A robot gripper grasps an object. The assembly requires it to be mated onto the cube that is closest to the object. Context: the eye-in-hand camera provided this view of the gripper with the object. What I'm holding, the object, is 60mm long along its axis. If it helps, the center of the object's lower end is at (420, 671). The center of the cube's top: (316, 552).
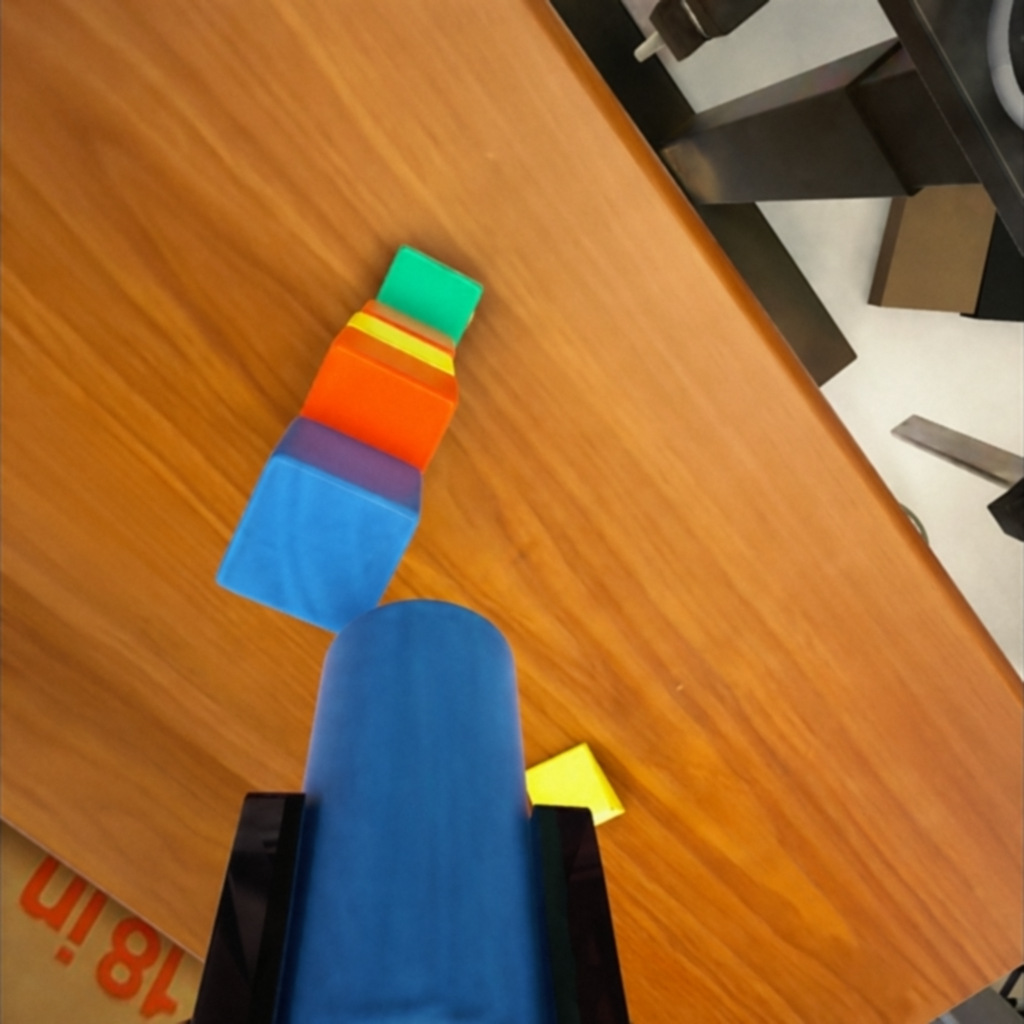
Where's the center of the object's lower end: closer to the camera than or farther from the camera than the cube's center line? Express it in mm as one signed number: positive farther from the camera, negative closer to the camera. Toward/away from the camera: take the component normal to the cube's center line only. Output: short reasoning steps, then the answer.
Leading end at (420, 671), cube at (316, 552)
Gap along the axis ≈ 30.8 mm
Pushed straight on, it lands at (422, 587)
Its miss has a component of 17.7 px farther from the camera
Scale that way ≈ 4.85 px/mm
Offset = 17.7 / 4.85 = 3.6 mm
Answer: 3.6

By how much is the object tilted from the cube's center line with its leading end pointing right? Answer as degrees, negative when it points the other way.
-2

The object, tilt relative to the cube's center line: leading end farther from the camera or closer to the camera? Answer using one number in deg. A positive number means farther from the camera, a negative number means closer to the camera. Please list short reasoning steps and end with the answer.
If it were straight, the object would be seen about 31° from end-on
It's seen about 43° from end-on
Its rear end leans 43 - 31 = 12° farther from the camera, so its leading end points closer to the camera
Answer: -12
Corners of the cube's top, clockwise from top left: (270, 449), (423, 517), (358, 645), (210, 586)
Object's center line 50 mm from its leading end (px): (409, 997)
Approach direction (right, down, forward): [-0.09, -0.34, 0.94]
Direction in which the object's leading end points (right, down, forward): [-0.07, -0.54, 0.84]
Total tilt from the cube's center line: 13 deg
